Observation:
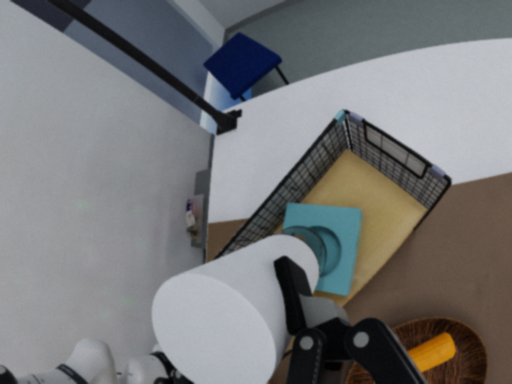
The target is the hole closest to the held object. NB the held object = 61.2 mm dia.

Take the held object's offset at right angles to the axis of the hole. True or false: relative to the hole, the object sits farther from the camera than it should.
True
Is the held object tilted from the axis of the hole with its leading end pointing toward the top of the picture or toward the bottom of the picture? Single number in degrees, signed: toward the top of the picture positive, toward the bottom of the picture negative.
13
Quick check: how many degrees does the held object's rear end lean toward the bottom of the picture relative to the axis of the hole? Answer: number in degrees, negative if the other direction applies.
13
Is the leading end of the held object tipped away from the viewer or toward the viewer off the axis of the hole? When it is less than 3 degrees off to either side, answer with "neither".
Away
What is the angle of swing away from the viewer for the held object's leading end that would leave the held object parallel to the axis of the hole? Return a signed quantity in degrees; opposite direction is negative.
-11
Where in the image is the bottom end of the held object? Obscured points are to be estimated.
(298, 253)
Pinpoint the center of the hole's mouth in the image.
(315, 251)
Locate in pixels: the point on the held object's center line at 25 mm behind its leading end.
(293, 259)
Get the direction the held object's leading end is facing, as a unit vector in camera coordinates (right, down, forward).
[0.36, 0.05, 0.93]
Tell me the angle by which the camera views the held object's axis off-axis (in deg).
16
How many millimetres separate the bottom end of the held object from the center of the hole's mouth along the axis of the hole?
Hard to tell from this far: about 28 to 58 mm. A closer look would settle it.
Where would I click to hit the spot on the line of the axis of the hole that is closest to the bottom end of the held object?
(305, 249)
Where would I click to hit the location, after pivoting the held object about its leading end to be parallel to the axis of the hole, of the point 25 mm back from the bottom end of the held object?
(289, 252)
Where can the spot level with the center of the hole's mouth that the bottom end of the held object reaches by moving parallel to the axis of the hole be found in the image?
(309, 255)
